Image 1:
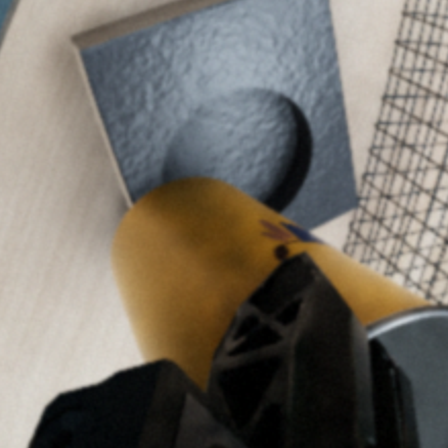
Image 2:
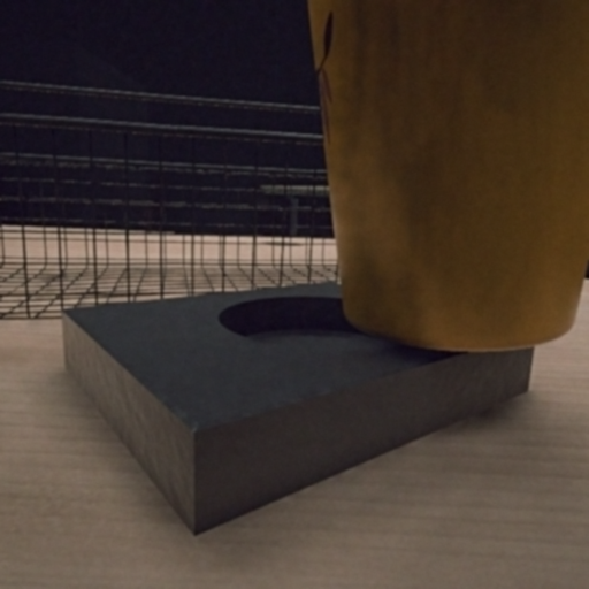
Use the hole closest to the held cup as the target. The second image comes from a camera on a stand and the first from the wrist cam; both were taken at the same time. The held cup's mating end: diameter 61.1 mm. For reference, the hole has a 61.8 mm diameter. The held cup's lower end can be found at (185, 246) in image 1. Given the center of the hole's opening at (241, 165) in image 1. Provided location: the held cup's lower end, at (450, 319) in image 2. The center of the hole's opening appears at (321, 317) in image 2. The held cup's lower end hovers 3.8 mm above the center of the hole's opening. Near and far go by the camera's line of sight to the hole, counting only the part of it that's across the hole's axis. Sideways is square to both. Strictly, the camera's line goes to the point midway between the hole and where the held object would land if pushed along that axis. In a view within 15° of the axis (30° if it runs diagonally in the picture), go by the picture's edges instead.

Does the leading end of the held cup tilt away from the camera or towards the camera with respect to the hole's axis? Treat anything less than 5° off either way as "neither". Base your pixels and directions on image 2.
neither

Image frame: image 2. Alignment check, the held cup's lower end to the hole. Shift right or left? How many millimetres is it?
36.7 mm left

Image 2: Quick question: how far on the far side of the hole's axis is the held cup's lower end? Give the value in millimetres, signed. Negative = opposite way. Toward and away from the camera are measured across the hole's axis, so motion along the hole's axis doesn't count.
-4.3

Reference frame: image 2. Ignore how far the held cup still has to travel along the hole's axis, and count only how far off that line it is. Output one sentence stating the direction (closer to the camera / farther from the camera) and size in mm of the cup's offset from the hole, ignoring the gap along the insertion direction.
The cup is 4.3 mm closer to the camera.

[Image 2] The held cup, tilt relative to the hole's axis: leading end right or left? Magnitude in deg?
4.0° right

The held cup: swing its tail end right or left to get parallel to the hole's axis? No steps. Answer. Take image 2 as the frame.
Right
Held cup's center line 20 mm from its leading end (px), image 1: (206, 273)
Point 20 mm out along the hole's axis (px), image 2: (324, 251)
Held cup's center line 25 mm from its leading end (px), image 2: (454, 228)
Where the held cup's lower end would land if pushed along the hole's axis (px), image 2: (449, 332)
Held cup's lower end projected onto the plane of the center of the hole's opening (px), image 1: (181, 241)

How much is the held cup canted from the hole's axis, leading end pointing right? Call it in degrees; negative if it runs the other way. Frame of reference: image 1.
-3.1

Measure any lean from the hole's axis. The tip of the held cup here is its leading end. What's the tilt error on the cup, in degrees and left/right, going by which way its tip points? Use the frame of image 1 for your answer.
3.1° left

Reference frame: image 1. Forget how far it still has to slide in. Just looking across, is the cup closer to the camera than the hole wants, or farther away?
farther away

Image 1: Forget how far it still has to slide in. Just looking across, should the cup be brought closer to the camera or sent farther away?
closer
